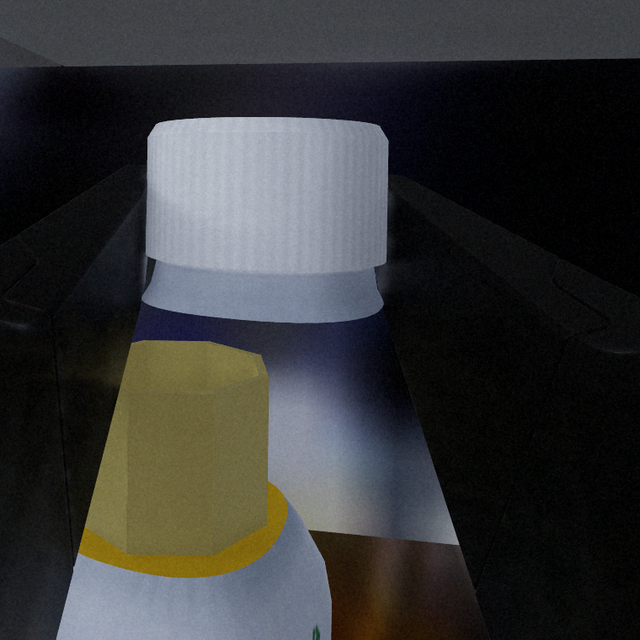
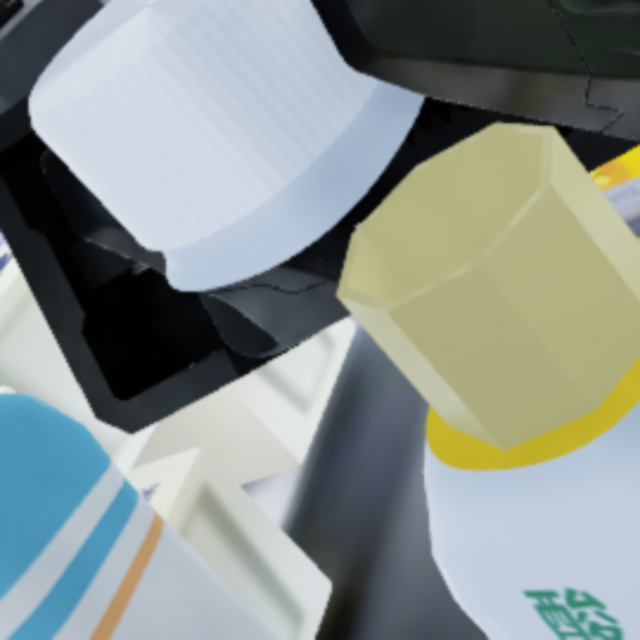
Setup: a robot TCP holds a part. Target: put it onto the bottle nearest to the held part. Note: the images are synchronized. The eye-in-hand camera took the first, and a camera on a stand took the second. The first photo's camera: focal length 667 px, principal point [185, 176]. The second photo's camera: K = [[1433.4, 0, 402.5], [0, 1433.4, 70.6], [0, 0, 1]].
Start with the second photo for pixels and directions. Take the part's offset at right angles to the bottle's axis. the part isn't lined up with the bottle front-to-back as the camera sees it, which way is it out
back, away from the camera
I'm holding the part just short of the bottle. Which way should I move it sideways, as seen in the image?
Right.
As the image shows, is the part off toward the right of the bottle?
No
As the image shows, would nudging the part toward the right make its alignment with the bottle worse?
No
